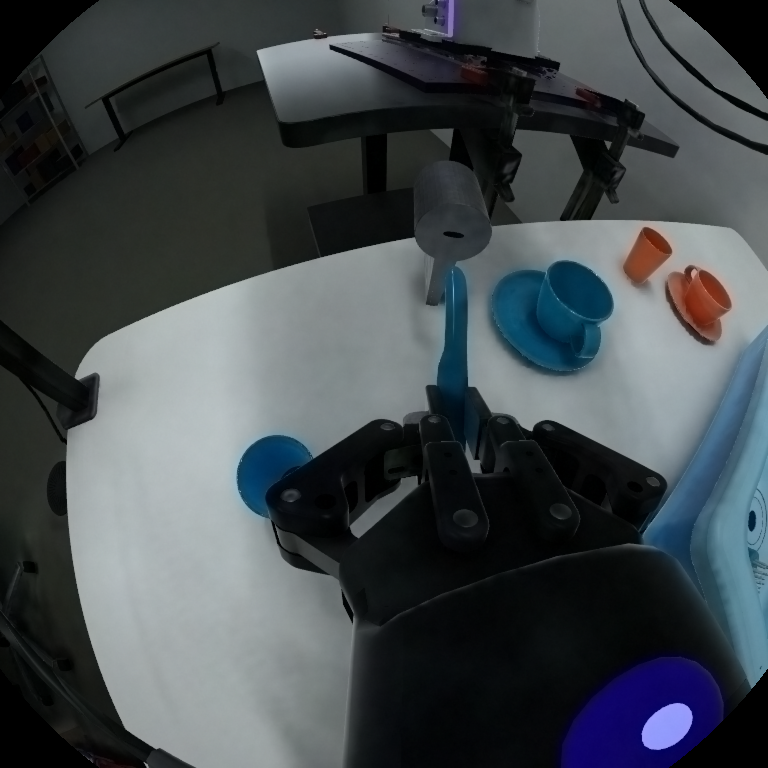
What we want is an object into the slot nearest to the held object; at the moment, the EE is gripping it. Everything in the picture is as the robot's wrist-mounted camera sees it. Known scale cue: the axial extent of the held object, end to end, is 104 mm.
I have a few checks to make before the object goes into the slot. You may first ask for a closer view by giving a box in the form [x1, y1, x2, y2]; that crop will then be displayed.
[340, 170, 520, 350]
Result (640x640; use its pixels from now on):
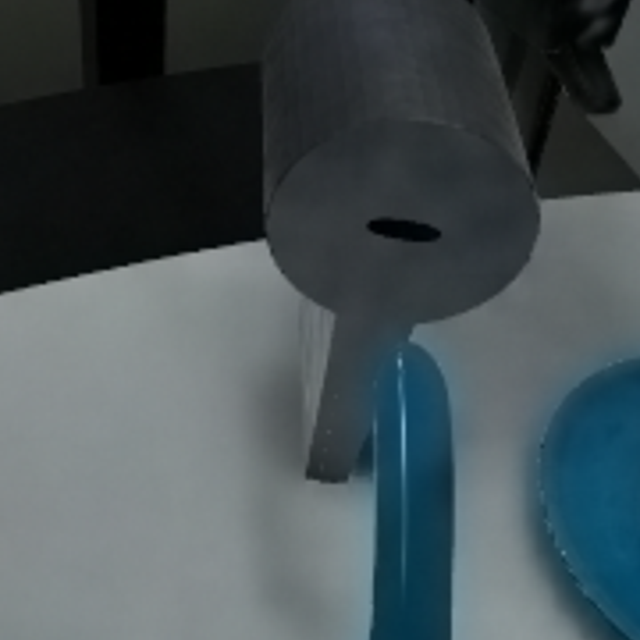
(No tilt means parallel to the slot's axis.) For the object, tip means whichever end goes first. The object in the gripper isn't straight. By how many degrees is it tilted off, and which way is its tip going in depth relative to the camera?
22°, tip toward the camera
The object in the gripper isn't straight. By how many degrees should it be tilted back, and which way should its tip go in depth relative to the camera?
22°, tip away from the camera
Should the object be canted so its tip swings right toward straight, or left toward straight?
Left
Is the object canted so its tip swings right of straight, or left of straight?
Right
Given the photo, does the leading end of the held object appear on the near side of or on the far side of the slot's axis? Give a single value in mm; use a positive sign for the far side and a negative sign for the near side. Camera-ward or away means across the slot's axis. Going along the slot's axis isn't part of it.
-5
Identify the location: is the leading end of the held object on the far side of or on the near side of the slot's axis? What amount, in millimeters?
5 mm to the near side
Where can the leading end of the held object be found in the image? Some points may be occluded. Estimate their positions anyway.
[410, 345]
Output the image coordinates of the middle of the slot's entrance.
[404, 230]
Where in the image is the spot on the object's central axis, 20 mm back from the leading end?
[411, 469]
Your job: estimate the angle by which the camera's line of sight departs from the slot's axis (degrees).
40
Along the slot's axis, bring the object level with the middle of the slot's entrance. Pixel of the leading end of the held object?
[392, 208]
